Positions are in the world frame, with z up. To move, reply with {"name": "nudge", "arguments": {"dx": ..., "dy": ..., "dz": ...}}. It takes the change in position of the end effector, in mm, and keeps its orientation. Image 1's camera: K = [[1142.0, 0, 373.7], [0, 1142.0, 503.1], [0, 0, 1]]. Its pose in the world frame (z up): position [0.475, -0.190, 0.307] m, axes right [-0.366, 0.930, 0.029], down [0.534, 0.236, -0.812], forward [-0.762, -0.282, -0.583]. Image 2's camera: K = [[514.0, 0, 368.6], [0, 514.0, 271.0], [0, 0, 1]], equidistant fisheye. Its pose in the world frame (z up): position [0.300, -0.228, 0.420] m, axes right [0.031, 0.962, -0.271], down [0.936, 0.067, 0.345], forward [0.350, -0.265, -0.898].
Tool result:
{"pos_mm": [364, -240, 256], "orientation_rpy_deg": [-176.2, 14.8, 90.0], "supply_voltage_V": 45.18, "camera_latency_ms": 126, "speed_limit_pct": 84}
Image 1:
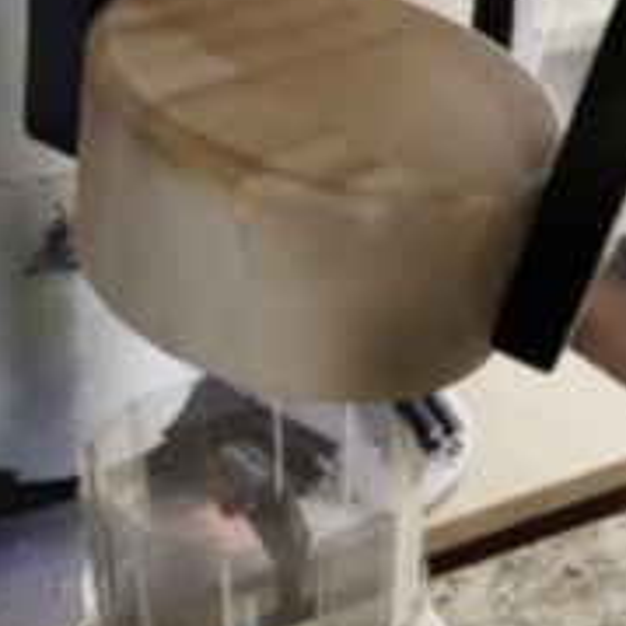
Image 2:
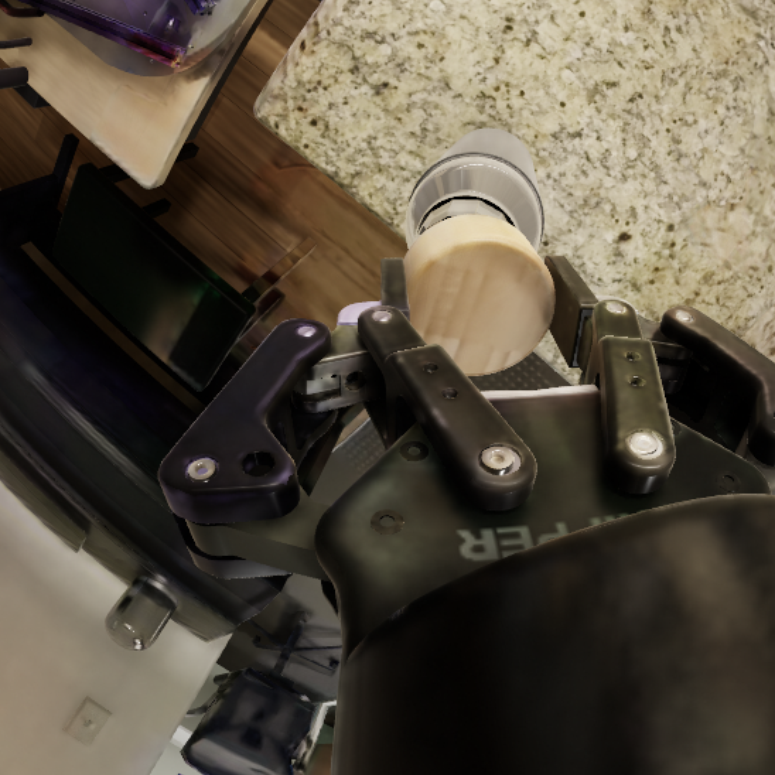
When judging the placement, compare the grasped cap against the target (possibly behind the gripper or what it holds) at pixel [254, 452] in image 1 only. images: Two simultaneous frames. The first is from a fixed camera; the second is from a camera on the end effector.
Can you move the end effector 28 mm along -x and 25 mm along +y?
{"name": "nudge", "arguments": {"dx": -28, "dy": 25, "dz": 0}}
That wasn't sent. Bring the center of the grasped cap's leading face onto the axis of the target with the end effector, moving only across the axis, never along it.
{"name": "nudge", "arguments": {"dx": 2, "dy": -5, "dz": 0}}
